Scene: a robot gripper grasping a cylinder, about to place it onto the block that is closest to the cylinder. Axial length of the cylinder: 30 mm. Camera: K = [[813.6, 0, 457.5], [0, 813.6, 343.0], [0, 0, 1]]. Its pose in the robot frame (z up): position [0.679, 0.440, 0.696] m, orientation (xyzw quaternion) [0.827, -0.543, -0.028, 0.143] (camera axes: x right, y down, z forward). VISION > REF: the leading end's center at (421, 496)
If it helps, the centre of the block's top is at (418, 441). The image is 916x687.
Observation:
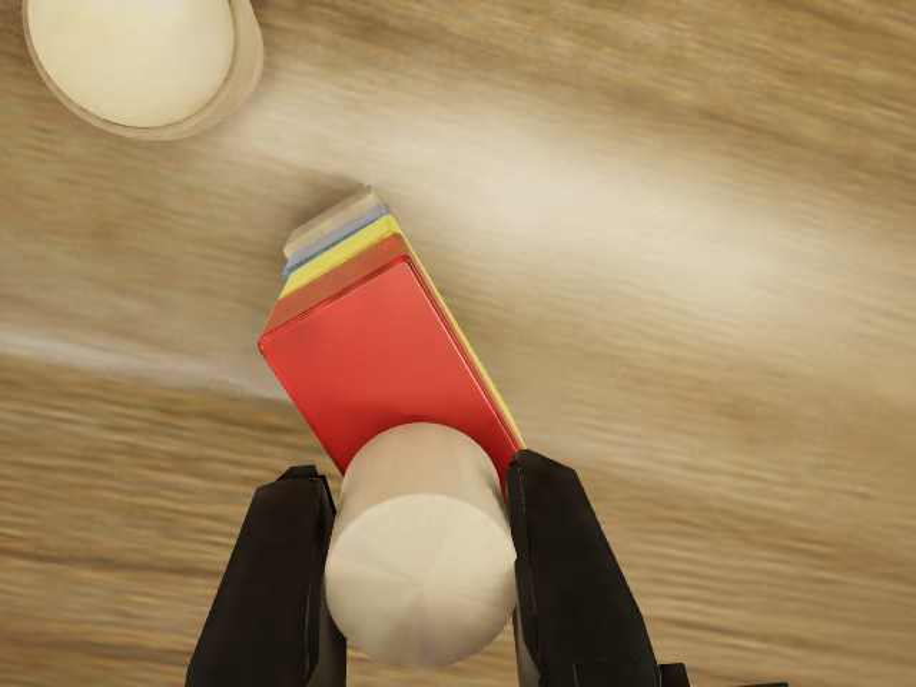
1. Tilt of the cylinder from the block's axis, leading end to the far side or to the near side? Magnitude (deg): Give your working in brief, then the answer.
Leading end at (421, 496)
30 mm back along its center line: (422, 584)
If it were straight, that would be at (434, 587)
The difference has a component of 5.0 px to the near side
At about 5.97 px/mm, that's 5.0 / 5.97 = 0.8 mm
Its tail end leans asin(0.8 / 30) = 2° that way, so its leading end points to the far side
So: 2° to the far side

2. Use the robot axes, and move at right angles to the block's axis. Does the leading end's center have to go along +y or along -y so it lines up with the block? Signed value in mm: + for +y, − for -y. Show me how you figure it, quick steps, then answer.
Move right ≈ 1.0 mm, along [0.52, -0.85, 0.00]
Move to the far side ≈ -10.3 mm, along [-0.85, -0.52, 0.00]
y: 1.0 × -0.85 + -10.3 × -0.52 = 4.5 mm
So: 4.5

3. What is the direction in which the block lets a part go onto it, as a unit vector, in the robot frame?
[0.00, 0.00, -1.00]

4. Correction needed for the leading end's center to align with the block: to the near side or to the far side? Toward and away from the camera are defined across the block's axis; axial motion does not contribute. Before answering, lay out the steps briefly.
Leading end at (421, 496), block at (418, 441)
Gap along the axis ≈ 1.3 mm
Pushed straight on, it lands at (420, 493)
Its miss has a component of 51.8 px to the far side
Scale that way ≈ 5.04 px/mm
Offset = 51.8 / 5.04 = 10.3 mm
So: Near side

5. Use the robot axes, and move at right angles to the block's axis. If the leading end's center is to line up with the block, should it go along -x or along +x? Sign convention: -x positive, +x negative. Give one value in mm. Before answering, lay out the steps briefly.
Move right ≈ 1.0 mm, along [0.52, -0.85, 0.00]
Move to the far side ≈ -10.3 mm, along [-0.85, -0.52, 0.00]
x: 1.0 × 0.52 + -10.3 × -0.85 = 9.3 mm
So: -9.3

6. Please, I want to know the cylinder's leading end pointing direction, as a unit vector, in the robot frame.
[0.01, -0.06, -1.00]

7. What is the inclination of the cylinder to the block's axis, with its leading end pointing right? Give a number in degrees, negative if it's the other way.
3

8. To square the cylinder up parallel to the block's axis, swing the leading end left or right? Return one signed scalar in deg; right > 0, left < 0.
-3

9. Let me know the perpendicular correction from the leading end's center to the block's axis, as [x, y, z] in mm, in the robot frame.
[9.2, 4.6, 0.0]

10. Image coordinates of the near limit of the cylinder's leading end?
(409, 422)

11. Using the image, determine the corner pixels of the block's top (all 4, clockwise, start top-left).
(250, 341), (407, 252), (567, 530), (427, 607)

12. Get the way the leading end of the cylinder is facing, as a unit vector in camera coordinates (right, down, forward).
[-0.05, -0.25, 0.97]
